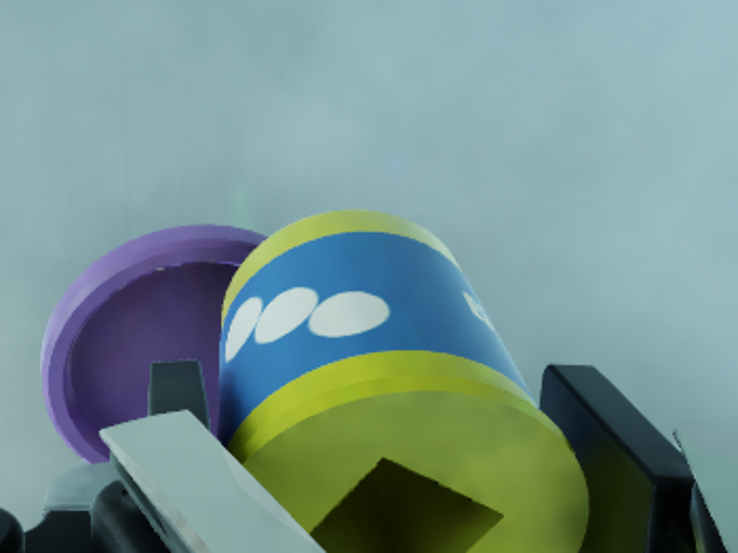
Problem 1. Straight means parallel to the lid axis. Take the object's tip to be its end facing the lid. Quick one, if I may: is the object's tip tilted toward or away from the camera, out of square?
Toward
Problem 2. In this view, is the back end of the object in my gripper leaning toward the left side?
Yes
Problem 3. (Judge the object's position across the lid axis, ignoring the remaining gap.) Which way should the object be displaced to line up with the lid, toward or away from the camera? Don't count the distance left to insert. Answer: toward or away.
away
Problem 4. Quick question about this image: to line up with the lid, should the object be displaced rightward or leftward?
It should be displaced leftward.
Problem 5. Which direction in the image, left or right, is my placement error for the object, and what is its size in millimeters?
Right, 26.0 mm
